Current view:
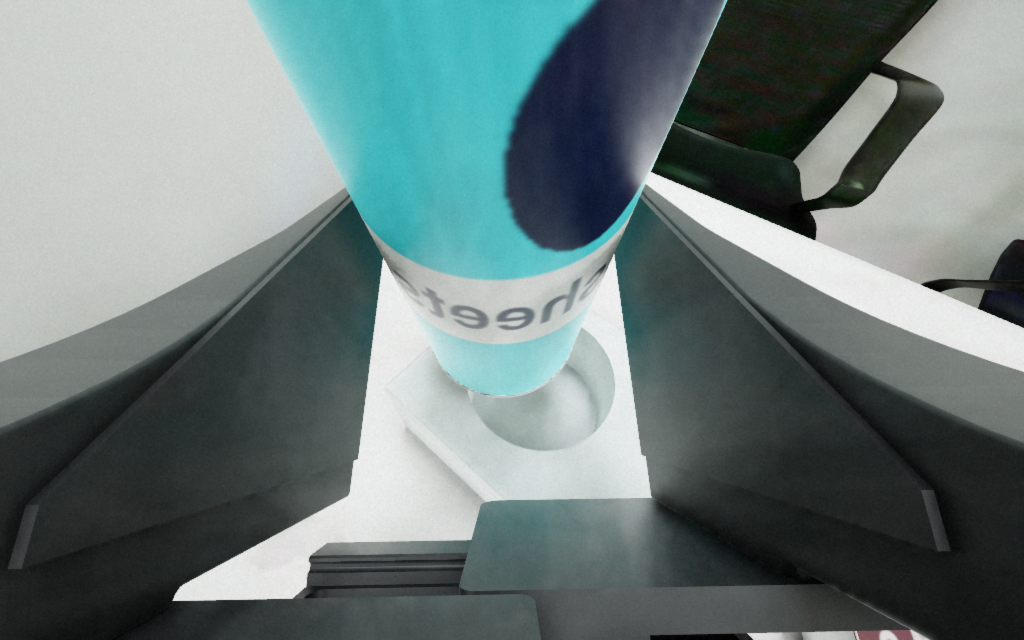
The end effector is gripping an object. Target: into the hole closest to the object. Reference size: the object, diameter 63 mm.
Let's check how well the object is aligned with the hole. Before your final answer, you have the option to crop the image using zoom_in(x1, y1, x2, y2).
zoom_in(130, 0, 760, 630)
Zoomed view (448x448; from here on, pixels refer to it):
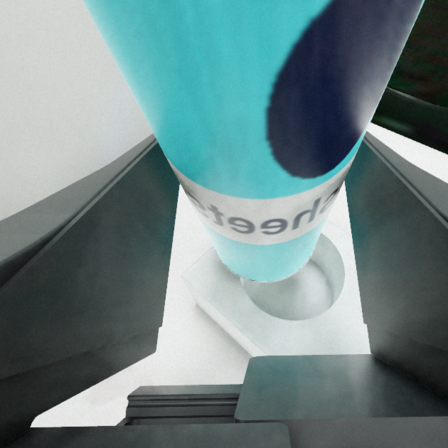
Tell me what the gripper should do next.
Swing the object's upper end 10 deg away from the viewer, pivoting on its lower end. Move the object 18.9 mm to the right and 16.8 mm toward the viewer. Then slide it straight in.
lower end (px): x=264, y=231
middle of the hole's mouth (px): x=292, y=267
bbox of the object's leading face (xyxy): [213, 186, 316, 282]
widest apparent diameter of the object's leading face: 104 px
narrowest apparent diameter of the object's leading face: 96 px
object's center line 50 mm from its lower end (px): x=263, y=190
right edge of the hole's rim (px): x=345, y=273
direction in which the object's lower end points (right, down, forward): [-0.01, 0.39, 0.92]
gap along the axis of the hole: 10.1 mm
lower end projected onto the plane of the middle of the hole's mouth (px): x=264, y=239
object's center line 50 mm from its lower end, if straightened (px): x=266, y=174
